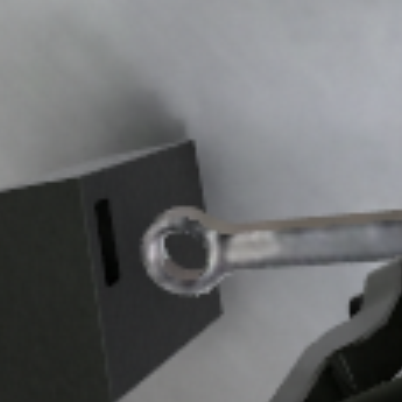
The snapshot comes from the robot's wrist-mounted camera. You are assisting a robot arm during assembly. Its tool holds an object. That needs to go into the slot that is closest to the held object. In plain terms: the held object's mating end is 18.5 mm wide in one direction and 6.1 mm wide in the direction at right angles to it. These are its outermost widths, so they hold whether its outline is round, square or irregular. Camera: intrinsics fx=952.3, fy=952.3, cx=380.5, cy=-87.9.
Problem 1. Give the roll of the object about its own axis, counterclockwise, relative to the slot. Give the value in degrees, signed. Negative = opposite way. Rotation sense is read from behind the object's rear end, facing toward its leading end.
18

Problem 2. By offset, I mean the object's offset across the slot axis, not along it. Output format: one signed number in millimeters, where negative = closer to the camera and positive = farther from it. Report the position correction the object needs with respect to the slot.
9.9

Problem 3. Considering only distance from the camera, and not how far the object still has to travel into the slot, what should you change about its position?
Move it farther from the camera

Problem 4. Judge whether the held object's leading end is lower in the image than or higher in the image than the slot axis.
Lower

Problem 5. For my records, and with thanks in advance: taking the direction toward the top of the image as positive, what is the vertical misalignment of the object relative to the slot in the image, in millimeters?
-4.0 mm

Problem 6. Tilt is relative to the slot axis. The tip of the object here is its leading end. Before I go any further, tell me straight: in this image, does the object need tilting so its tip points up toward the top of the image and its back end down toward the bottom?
No

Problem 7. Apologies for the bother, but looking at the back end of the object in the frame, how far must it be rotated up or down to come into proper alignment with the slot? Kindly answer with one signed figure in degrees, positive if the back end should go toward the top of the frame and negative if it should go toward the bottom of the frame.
+5°

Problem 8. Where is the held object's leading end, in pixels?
(146, 253)

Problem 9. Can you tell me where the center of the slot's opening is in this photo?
(107, 241)

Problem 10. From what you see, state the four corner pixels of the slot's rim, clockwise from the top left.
(93, 202), (108, 196), (121, 280), (106, 288)

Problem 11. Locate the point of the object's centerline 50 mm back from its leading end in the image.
(367, 237)

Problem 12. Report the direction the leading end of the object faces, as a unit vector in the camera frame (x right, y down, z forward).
[-0.97, 0.14, 0.21]

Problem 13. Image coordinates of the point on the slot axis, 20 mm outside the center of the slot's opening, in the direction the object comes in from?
(187, 227)

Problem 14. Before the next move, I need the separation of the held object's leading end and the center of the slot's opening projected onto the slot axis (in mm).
14.5 mm

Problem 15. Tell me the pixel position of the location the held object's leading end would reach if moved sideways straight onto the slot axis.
(164, 231)

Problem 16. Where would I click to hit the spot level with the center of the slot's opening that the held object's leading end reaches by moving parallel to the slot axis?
(86, 263)

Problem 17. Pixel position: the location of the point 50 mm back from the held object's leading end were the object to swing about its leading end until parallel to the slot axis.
(365, 216)

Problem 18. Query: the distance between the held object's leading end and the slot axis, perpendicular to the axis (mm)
10.6 mm
